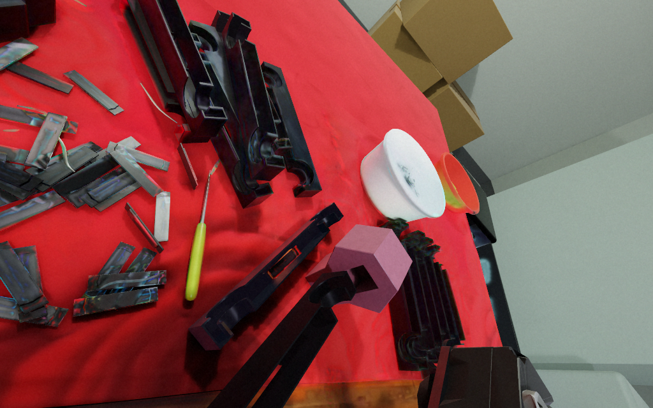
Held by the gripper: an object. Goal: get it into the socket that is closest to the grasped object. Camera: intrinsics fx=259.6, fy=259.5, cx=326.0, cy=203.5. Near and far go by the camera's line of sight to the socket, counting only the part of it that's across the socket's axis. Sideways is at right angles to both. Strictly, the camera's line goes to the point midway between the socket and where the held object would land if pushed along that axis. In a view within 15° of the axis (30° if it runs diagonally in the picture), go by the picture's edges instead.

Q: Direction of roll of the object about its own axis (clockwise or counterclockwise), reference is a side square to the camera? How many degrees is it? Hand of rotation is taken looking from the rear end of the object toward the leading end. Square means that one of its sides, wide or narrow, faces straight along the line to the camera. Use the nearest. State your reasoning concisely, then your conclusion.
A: Across its leading end, its midline runs from (333, 272) to (344, 291)
Square to the camera, that would run from (329, 274) to (348, 289)
So it's rolled about 34° clockwise
Answer: 34 deg clockwise
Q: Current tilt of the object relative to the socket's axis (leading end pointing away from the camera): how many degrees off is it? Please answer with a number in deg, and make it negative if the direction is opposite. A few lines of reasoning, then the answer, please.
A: If it were straight, the object would be seen about 50° from end-on
It's seen about 50° from end-on
Its rear end leans 50 - 50 = 0°
Answer: 0
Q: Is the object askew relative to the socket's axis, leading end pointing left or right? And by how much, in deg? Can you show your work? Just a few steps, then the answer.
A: Leading end at (339, 281)
50 mm back along its center line: (307, 323)
If it were straight, that would be at (307, 322)
The difference has a component of 1.3 px right
At about 1.36 px/mm, that's 1.3 / 1.36 = 1.0 mm
Its rear end leans asin(1.0 / 50) = 1° that way, so its leading end points left
Answer: 1 deg left
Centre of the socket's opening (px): (357, 280)
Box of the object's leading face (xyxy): [322, 270, 357, 292]
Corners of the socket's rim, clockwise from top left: (337, 272), (363, 264), (378, 288), (352, 294)
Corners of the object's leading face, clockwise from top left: (322, 273), (346, 270), (357, 290), (332, 292)
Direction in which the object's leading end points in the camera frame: [0.51, -0.40, 0.76]
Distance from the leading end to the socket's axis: 12.2 mm
